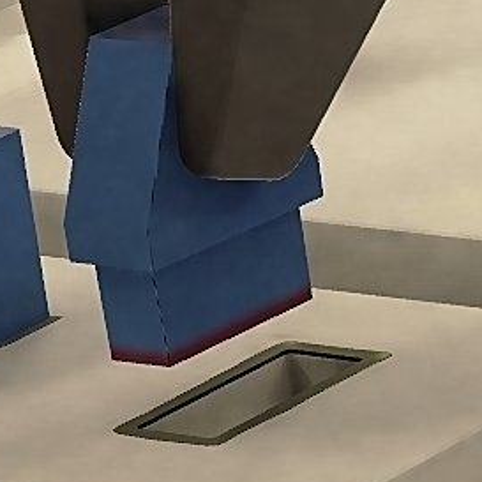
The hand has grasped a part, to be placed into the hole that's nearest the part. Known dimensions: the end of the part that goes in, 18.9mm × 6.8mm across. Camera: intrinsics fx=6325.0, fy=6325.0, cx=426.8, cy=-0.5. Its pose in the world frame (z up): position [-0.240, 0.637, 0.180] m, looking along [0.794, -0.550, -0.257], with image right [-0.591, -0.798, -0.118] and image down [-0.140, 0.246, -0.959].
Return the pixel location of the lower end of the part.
[212, 330]

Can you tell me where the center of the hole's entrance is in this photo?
[250, 392]

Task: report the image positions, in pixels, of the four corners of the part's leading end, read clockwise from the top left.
[108, 362], [252, 292], [313, 299], [170, 369]

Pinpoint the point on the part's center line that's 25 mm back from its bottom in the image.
[169, 40]

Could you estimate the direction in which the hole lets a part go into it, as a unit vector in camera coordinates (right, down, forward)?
[0.12, 0.96, 0.26]

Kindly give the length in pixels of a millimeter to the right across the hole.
12.1

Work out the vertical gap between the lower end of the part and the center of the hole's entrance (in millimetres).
6 mm

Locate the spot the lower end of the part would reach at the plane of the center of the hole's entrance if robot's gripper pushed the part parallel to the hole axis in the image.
[221, 399]

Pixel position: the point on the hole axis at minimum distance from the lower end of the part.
[241, 323]

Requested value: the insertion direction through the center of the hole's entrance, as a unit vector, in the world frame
[0.00, 0.00, -1.00]

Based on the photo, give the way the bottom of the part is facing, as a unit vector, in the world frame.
[-0.02, 0.00, -1.00]

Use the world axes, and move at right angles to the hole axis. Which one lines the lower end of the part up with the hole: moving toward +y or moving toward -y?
-y

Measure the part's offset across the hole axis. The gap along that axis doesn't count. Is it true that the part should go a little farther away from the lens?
Yes

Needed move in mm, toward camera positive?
-1 mm

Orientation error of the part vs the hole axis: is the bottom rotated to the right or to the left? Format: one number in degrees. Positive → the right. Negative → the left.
+0.6

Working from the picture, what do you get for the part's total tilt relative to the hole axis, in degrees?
1.0°
